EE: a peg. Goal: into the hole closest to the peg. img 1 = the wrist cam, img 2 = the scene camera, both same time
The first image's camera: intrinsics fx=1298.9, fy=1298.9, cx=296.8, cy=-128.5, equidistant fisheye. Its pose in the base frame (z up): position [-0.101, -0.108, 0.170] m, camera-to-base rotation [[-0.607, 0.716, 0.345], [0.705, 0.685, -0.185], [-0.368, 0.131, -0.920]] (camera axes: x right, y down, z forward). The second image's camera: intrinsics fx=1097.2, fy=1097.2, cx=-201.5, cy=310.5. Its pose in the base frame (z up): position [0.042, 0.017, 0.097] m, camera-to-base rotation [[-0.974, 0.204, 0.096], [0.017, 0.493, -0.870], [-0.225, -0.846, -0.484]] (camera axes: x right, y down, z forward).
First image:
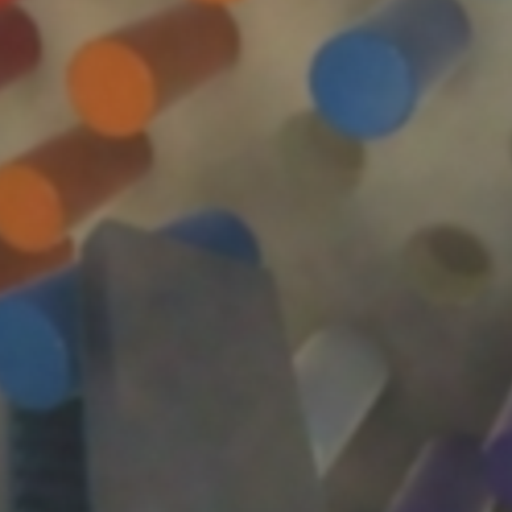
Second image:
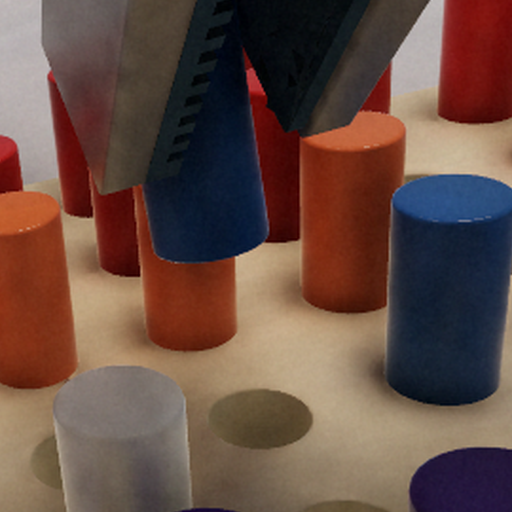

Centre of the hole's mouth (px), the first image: (321, 152)
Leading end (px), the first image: (220, 255)
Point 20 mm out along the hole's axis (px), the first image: (271, 197)
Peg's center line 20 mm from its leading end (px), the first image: (129, 301)
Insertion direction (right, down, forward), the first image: [0.37, -0.13, 0.92]
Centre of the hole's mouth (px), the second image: (258, 417)
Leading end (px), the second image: (210, 243)
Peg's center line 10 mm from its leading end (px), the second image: (198, 171)
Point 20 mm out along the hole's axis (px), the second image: (255, 299)
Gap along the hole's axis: 30.5 mm
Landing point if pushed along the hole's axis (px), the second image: (219, 428)
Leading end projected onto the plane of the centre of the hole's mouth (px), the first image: (301, 179)
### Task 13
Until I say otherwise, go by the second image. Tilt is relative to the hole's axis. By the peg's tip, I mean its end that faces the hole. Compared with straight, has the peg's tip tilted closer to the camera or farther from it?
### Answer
Closer to the camera.
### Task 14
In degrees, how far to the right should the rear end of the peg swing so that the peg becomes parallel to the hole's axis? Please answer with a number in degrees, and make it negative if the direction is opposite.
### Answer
+6
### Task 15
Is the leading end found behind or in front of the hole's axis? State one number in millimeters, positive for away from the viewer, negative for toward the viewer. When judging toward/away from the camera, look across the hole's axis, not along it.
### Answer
-2.8
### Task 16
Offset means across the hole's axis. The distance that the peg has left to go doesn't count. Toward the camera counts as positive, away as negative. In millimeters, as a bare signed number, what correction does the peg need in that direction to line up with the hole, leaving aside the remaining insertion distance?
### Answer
-2.8
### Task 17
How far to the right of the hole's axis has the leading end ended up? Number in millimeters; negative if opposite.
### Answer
-5.3
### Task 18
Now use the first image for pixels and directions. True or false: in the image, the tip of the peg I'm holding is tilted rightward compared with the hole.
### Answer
True
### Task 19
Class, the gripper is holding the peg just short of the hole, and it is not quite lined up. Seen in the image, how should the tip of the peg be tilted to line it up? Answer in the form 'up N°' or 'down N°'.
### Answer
up 4°
